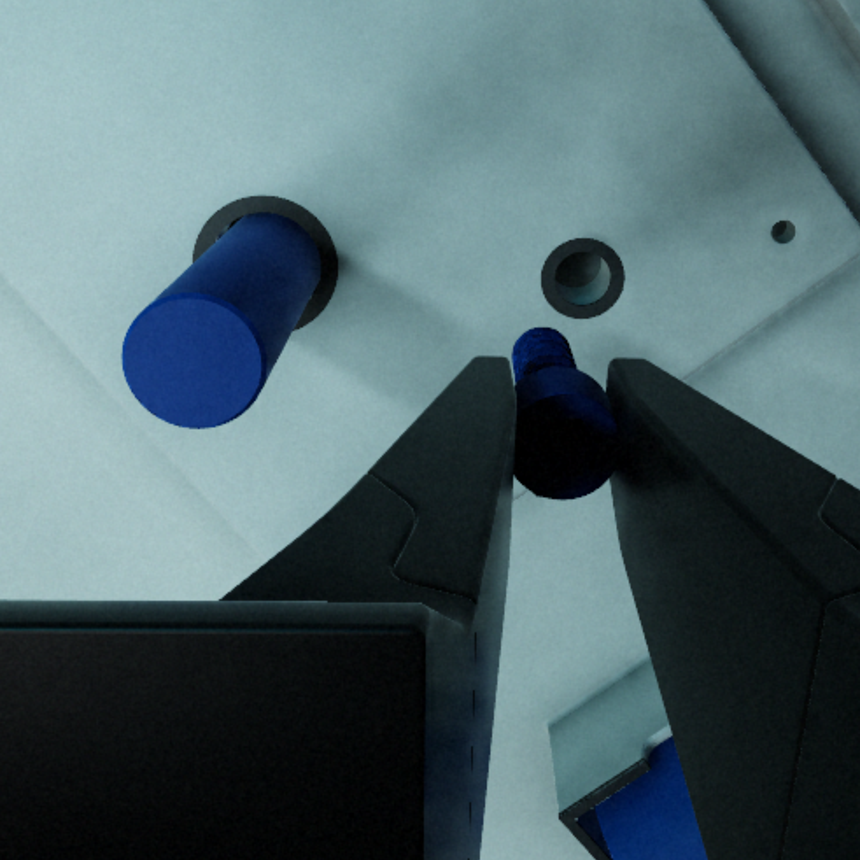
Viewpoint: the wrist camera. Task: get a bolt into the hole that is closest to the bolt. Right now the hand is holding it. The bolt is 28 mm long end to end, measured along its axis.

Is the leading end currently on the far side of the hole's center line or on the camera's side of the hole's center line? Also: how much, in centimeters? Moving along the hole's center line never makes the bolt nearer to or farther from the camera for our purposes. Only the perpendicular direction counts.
0.23 cm to the far side
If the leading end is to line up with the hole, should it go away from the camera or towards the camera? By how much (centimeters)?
0.23 cm towards
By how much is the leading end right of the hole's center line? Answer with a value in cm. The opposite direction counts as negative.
-0.93
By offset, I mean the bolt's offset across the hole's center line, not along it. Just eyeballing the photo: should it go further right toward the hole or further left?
It should go further right.
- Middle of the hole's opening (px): (582, 278)
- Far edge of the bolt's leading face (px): (550, 379)
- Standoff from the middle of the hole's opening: 1.82 cm
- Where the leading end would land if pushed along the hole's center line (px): (530, 311)
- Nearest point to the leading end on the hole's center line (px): (600, 316)
